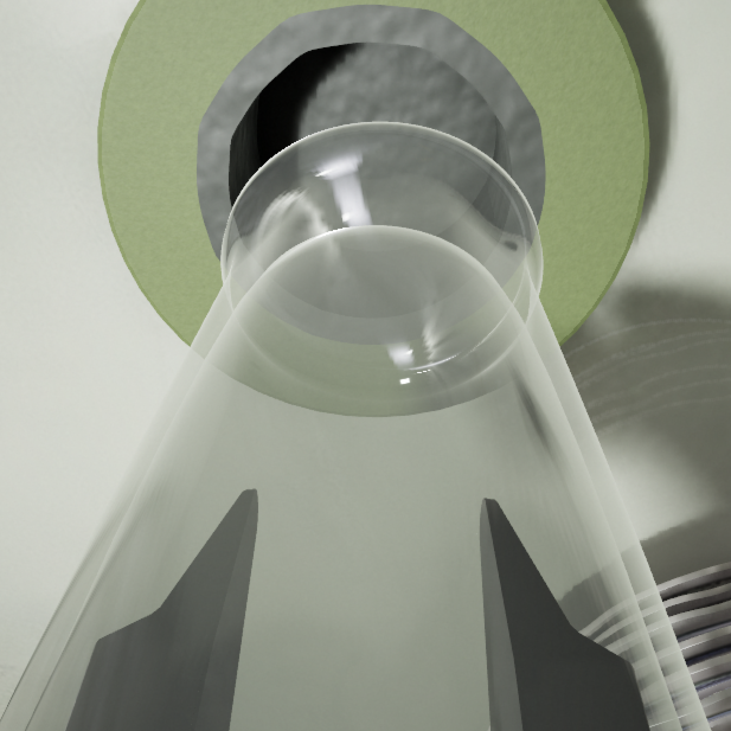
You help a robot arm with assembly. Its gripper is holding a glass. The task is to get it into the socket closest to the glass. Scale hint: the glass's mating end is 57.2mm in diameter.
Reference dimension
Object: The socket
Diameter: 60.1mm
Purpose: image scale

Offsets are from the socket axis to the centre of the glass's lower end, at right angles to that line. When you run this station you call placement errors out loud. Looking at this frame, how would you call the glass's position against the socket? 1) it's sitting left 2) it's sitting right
2

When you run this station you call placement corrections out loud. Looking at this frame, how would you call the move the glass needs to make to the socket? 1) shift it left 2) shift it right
1

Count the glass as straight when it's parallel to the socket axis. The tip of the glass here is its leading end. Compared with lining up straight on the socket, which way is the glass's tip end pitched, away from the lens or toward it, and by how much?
Toward the lens, 12°

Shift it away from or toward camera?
Toward

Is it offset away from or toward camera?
Away
